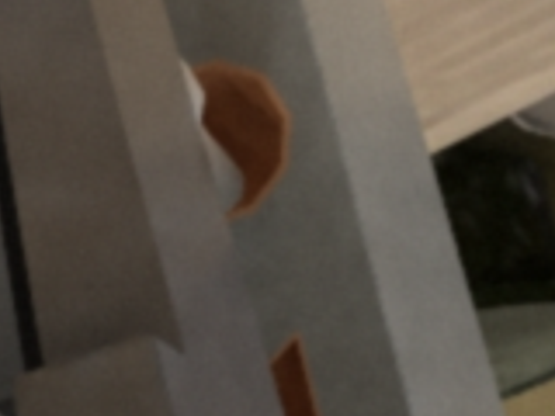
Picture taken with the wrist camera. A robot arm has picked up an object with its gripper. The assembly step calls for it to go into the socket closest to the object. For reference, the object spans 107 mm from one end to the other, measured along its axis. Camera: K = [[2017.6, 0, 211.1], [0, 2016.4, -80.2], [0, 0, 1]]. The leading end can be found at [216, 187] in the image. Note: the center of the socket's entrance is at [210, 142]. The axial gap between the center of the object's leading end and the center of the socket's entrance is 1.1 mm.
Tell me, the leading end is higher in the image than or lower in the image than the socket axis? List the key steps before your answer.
Leading end at [216, 187], socket at [210, 142]
Gap along the axis ≈ 1.1 mm
Pushed straight in, it lands at [221, 191]
Its miss has a component of 49.4 px down in the image
Scale that way ≈ 11.9 px/mm
Offset = 49.4 / 11.9 = 4.2 mm
Answer: Lower
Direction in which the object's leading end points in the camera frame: [0.34, 0.48, 0.81]
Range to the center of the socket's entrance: 16.6 cm
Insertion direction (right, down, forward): [0.33, 0.37, 0.87]
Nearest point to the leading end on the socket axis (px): [206, 139]
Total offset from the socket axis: 4.2 mm
